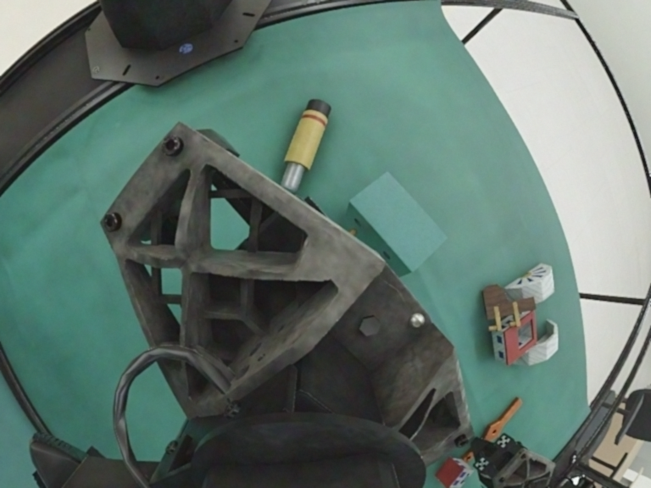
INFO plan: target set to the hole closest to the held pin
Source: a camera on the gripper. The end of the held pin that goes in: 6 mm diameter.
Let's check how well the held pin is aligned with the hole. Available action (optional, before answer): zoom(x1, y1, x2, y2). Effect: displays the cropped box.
zoom(300, 190, 400, 290)
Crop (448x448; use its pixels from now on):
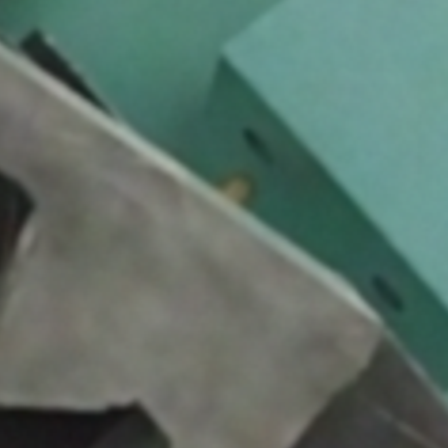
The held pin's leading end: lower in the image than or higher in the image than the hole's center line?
Lower
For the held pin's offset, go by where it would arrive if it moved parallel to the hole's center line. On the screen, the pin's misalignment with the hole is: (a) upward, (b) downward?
(b) downward
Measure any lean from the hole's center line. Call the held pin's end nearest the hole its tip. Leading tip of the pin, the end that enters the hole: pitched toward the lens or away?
Away
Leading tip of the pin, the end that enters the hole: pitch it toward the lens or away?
Toward the lens
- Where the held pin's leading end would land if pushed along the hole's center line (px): (270, 161)
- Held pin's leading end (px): (246, 180)
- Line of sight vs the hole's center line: 72 degrees
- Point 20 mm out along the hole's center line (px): (160, 227)
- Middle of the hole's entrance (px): (258, 146)
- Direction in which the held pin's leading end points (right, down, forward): [0.64, -0.64, 0.42]
